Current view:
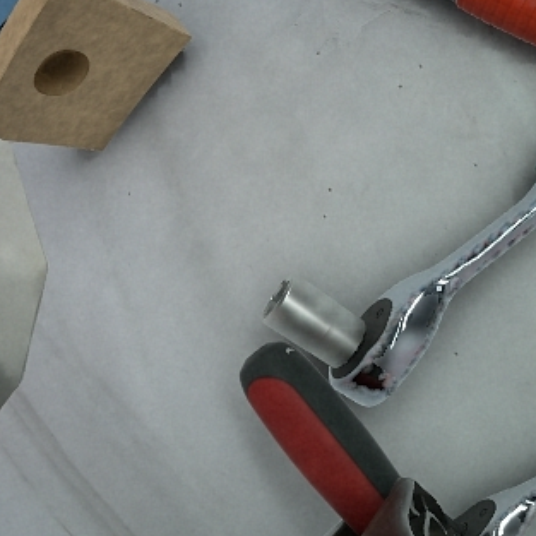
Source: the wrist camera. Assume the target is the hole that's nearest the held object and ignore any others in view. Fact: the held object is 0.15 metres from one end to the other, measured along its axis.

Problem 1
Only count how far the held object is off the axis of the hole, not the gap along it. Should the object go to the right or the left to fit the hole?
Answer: It should go to the left.
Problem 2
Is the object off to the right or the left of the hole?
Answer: It's off to the right.
